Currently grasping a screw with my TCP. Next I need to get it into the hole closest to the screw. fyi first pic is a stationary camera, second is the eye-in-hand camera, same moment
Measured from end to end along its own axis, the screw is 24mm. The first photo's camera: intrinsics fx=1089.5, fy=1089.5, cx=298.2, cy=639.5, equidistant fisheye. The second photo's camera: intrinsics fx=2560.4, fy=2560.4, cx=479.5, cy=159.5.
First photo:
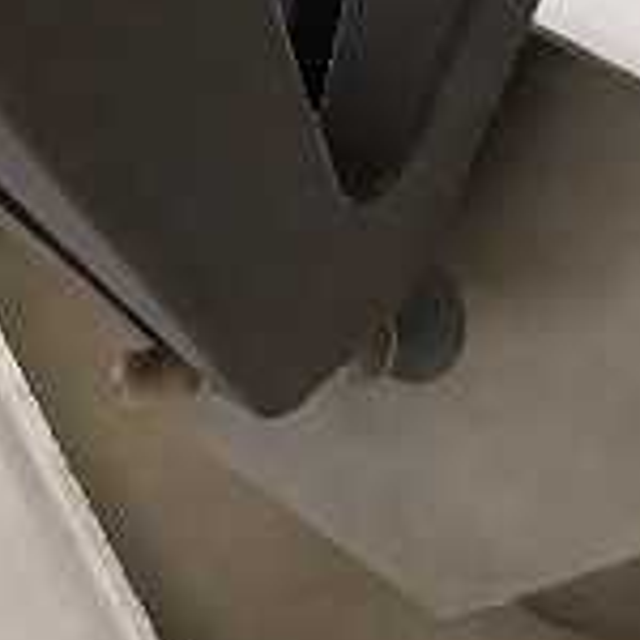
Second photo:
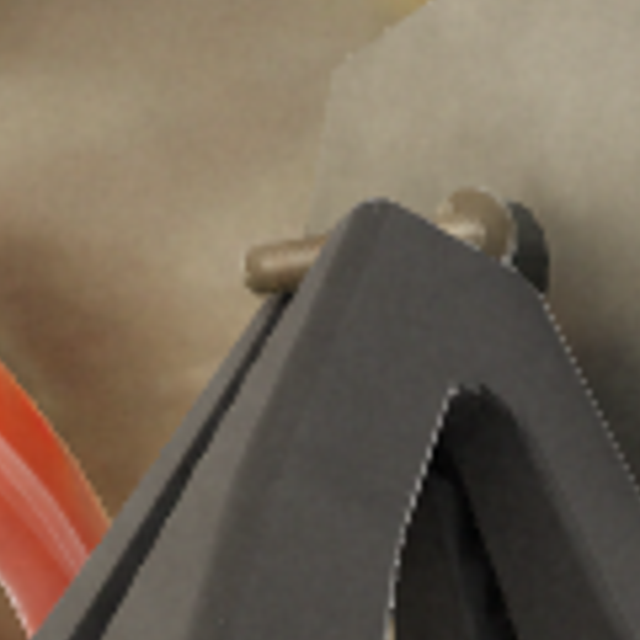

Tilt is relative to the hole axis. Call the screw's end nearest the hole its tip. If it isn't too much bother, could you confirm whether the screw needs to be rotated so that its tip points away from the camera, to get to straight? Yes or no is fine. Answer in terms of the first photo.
No

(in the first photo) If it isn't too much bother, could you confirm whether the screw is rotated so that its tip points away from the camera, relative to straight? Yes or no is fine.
Yes

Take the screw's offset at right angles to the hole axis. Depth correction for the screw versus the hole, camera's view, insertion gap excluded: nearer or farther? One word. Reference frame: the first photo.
nearer

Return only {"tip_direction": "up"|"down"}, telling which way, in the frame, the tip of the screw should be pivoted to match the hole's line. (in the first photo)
{"tip_direction": "up"}

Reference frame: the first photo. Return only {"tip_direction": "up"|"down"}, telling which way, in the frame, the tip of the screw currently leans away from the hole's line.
{"tip_direction": "down"}
